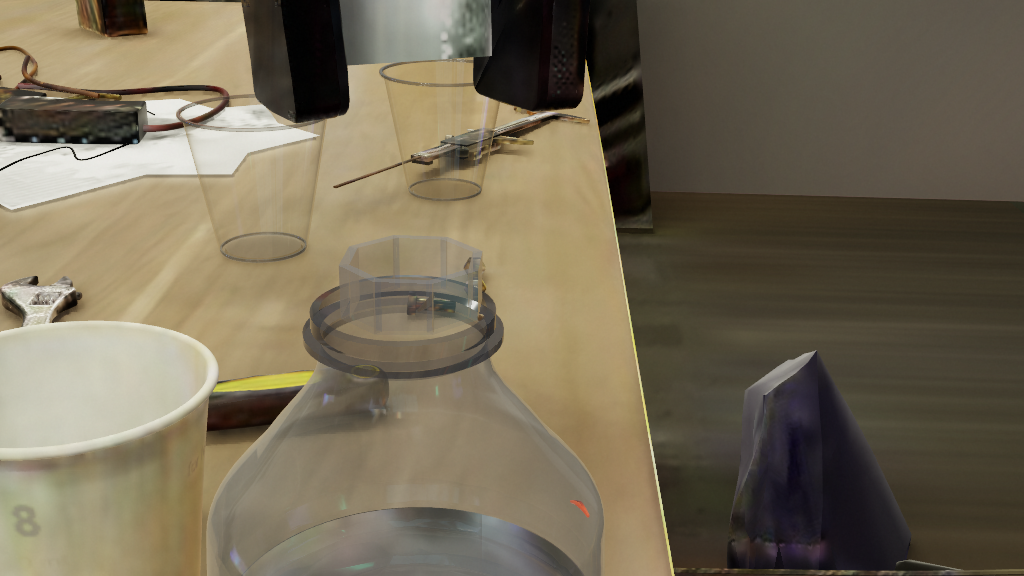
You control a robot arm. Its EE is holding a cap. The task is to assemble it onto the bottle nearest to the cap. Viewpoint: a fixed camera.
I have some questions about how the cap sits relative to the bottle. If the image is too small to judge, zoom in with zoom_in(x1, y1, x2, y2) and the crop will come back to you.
zoom_in(140, 0, 600, 460)
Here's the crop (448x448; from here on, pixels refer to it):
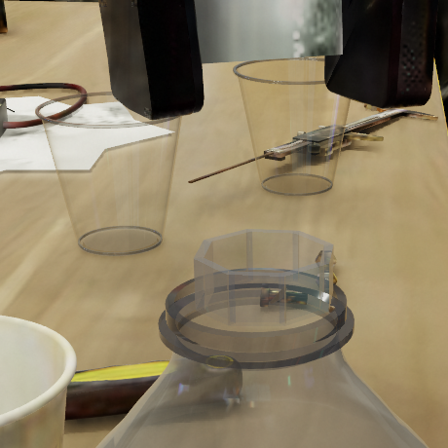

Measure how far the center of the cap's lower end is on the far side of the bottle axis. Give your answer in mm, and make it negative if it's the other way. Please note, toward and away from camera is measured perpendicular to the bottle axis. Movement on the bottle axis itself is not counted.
4

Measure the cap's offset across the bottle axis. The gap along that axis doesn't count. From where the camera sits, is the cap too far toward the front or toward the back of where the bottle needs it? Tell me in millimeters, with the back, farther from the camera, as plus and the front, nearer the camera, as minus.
+4 mm

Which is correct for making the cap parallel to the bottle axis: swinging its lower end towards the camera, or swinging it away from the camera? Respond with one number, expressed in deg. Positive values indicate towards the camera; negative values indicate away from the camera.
-11

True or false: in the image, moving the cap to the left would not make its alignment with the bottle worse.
False

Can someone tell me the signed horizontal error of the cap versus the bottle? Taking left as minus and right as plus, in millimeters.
-1 mm

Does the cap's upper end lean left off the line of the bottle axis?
yes

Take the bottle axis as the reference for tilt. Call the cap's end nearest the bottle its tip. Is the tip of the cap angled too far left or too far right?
Too far right
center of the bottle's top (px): x=264, y=251
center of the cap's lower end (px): x=252, y=60
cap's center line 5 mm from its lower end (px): x=249, y=24
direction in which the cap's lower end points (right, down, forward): [0.06, 0.98, 0.20]
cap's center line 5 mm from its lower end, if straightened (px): x=252, y=25
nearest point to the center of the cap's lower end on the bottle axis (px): x=262, y=65
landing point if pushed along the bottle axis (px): x=255, y=242
